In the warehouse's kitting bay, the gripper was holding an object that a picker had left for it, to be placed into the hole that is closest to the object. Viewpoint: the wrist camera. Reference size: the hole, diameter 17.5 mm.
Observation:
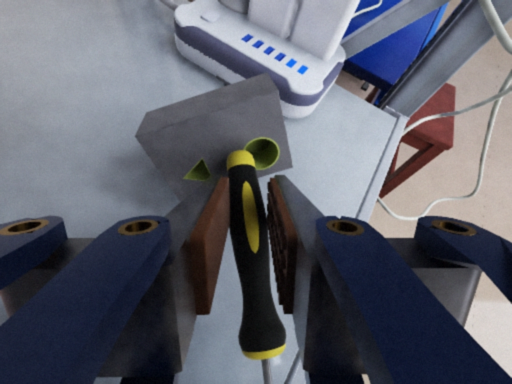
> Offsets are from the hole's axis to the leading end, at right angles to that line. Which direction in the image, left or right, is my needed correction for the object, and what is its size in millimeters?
Right, 10.4 mm

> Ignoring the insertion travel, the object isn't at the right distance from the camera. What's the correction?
Move it farther from the camera.

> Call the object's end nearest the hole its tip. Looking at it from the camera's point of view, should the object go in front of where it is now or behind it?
behind

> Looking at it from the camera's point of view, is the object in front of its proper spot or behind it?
front

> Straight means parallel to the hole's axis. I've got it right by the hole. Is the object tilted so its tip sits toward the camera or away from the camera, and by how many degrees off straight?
Tip toward the camera, 27.6°

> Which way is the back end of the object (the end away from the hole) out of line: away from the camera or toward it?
Away from the camera

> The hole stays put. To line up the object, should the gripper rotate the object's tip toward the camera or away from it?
Rotate the tip 27.6° away from the camera.
